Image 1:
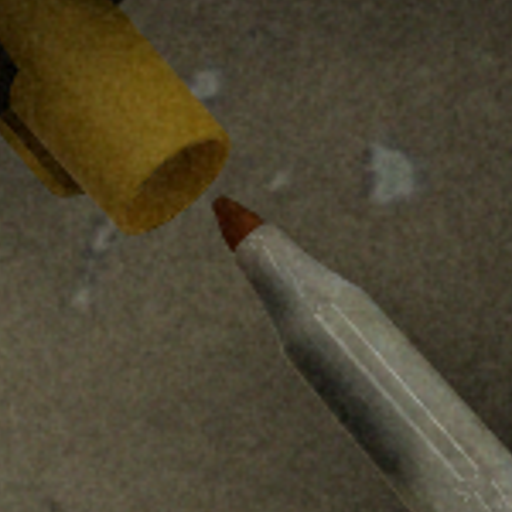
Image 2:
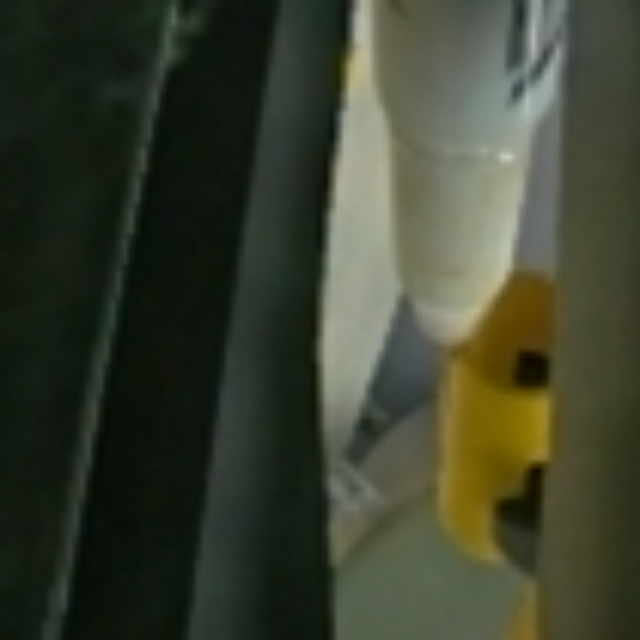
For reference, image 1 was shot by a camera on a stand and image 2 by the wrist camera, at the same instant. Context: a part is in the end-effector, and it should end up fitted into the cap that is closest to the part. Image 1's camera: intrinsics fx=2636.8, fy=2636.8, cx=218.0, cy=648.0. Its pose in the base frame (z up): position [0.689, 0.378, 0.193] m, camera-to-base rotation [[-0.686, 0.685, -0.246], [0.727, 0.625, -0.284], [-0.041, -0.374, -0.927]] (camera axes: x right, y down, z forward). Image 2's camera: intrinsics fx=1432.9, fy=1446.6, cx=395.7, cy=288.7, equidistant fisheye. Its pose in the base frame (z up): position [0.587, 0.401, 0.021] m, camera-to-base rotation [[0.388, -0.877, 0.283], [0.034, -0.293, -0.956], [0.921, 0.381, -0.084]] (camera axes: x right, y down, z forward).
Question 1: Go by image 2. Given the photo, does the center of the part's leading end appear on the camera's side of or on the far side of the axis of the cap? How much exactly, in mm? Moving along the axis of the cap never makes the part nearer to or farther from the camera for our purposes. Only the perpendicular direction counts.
2.0 mm to the camera's side
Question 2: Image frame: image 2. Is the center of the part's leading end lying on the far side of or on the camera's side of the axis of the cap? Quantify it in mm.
2.0 mm to the camera's side
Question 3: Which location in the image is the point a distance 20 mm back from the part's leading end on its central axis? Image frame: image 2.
(454, 206)
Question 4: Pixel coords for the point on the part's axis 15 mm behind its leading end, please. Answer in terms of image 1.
(338, 341)
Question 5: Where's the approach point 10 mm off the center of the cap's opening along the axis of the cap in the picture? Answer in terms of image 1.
(259, 281)
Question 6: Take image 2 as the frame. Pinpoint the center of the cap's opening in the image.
(528, 332)
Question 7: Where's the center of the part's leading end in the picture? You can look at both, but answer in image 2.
(446, 343)
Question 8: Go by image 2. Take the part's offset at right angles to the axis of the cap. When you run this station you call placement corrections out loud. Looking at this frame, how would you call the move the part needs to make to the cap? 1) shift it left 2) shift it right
2
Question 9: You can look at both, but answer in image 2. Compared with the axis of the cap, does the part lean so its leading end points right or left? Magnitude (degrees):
0 degrees
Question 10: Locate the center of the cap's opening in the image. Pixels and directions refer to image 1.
(176, 185)
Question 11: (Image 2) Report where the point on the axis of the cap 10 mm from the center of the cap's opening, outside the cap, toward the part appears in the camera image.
(538, 270)
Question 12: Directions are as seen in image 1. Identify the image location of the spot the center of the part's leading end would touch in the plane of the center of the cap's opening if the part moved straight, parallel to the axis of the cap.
(210, 192)
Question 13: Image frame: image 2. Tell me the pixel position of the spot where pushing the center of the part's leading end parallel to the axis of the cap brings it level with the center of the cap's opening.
(445, 347)
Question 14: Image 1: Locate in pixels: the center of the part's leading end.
(217, 199)
